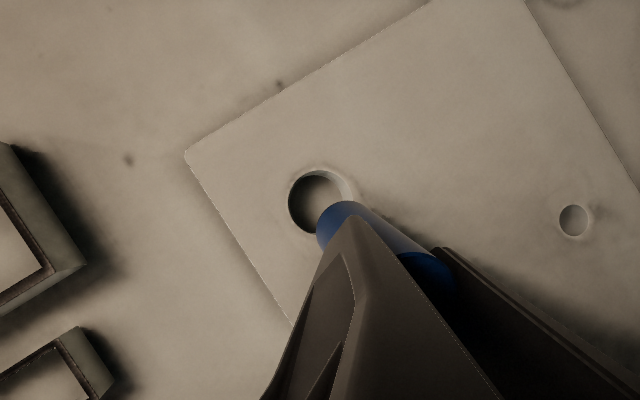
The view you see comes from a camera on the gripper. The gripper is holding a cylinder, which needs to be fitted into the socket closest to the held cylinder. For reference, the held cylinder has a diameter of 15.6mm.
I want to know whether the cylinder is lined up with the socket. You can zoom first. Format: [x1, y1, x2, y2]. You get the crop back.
[230, 130, 460, 360]
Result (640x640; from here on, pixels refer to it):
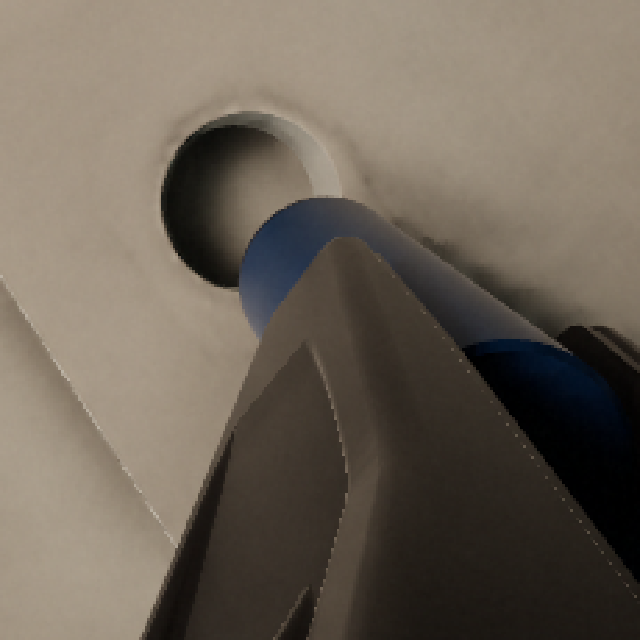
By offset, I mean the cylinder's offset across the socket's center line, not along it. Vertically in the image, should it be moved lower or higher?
Higher
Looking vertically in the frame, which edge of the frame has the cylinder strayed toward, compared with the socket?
The bottom edge
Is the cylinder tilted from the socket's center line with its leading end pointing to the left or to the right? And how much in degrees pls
Can't tell exactly from this view: somewhere between 24° left and 7° right. I'd look again from closer, or from another side.
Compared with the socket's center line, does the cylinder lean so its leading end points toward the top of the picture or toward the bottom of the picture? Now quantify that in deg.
Can't tell exactly from this view: probably between 20° up and 10° down. A closer look or another angle would help.
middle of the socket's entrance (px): (251, 202)
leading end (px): (322, 279)
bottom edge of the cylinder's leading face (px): (319, 362)
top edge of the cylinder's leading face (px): (326, 195)
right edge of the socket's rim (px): (340, 202)
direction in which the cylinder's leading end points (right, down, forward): [-0.14, -0.16, 0.98]
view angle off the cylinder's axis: 17°
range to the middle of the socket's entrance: 12.4 cm
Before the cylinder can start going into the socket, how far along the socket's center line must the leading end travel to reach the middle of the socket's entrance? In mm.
Can't tell exactly from nearly end-on: about 0 to 10 mm. A look from the side would settle it.
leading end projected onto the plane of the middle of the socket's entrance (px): (308, 277)
